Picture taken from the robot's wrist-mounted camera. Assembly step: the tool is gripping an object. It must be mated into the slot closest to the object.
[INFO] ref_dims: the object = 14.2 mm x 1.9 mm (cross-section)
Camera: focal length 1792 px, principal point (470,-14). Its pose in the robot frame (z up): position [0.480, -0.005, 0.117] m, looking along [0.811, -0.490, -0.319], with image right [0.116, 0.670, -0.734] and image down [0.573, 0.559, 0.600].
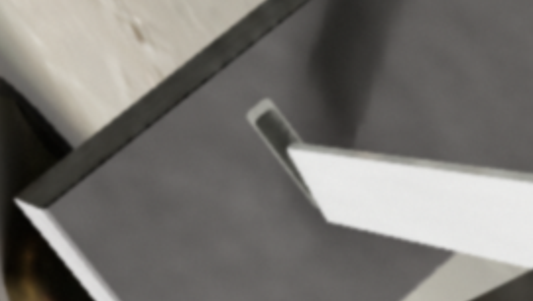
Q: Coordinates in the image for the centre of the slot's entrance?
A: (292,153)

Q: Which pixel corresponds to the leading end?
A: (311,182)

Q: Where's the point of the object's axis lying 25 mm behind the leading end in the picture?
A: (372,193)

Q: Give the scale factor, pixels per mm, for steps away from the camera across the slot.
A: 5.9

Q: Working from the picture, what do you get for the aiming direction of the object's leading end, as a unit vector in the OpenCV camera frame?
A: [-0.44, 0.03, 0.90]

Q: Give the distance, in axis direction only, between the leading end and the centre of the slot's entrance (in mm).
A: 4.2 mm

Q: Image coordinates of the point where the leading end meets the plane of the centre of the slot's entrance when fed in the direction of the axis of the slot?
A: (304,181)

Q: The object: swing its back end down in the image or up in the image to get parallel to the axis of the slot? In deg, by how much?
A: Up, 1°

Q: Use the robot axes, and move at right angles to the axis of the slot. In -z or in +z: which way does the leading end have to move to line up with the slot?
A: -z

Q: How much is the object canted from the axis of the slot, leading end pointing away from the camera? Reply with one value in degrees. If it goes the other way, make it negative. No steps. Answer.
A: -5

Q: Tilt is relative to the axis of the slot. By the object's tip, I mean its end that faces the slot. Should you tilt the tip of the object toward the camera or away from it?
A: away

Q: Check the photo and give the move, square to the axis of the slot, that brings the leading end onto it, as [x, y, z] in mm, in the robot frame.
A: [-3.2, -3.6, -1.2]

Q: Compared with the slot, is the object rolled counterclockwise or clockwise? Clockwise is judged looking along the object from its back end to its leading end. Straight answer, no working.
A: Clockwise

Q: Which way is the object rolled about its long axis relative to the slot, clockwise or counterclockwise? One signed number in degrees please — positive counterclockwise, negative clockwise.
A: -7

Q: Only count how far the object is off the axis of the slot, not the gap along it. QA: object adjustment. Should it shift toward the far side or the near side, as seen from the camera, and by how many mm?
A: Near side, 2.7 mm

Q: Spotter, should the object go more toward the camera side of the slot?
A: Yes

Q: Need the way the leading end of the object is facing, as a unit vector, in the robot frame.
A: [0.70, -0.72, 0.06]
